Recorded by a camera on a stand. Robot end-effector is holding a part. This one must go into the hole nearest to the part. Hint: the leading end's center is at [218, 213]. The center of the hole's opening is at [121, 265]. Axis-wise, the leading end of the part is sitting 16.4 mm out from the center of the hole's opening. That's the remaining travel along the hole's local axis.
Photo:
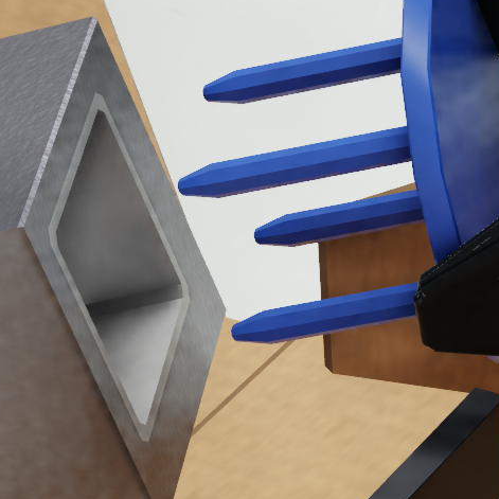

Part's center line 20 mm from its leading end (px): [358, 186]
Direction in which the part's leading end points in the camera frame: [-0.95, 0.18, 0.25]
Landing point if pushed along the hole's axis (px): [108, 237]
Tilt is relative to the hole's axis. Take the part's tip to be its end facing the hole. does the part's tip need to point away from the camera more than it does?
yes
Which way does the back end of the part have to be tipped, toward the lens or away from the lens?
Toward the lens
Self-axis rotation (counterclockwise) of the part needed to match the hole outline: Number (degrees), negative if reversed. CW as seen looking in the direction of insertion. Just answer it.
+0.9
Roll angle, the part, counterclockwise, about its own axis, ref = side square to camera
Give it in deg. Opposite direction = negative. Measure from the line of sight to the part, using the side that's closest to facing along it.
+30.4
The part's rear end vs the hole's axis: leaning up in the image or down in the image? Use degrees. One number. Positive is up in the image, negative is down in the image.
-1.8
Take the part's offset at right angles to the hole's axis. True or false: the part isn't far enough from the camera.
True
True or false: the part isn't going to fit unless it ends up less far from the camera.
False
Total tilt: 3.9 deg
